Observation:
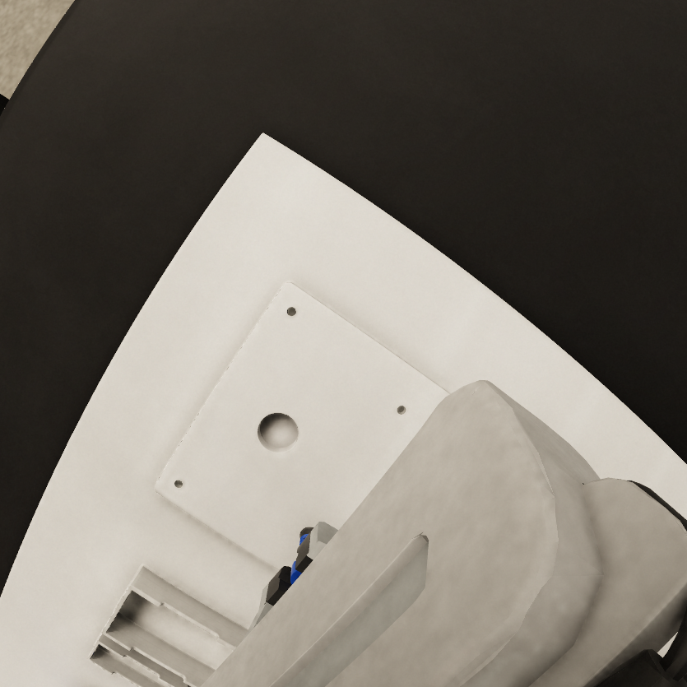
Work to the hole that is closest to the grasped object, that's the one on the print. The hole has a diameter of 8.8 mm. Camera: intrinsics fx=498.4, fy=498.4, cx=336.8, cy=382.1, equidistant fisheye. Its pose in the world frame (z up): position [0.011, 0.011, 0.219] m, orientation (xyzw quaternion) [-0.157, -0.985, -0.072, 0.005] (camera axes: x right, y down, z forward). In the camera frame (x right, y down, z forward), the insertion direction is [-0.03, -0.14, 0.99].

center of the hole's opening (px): (309, 536)
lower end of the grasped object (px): (309, 541)
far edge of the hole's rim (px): (309, 545)
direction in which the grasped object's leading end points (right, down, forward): [-0.02, -0.26, 0.97]
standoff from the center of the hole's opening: 9.3 mm
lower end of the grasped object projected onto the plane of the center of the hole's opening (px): (309, 532)
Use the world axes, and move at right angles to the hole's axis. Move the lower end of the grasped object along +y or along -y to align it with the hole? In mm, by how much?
+y, 1.9 mm
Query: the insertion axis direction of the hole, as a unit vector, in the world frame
[0.00, 0.00, -1.00]
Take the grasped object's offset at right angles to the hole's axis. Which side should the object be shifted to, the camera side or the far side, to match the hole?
The far side, 2.0 mm.
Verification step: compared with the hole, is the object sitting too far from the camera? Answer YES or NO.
NO
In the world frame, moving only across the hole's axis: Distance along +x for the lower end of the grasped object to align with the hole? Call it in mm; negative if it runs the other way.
0.6
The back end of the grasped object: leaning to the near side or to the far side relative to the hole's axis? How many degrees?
Hard to tell from this view: probably between 10° to the near side and 21° to the far side. A closer look or another angle would help.
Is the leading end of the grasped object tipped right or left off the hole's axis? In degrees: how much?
Can't tell exactly from this view: somewhere between 19° left and 12° right. I'd look again from closer, or from another side.
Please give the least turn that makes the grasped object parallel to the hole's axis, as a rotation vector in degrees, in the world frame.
[6, -3, 0]
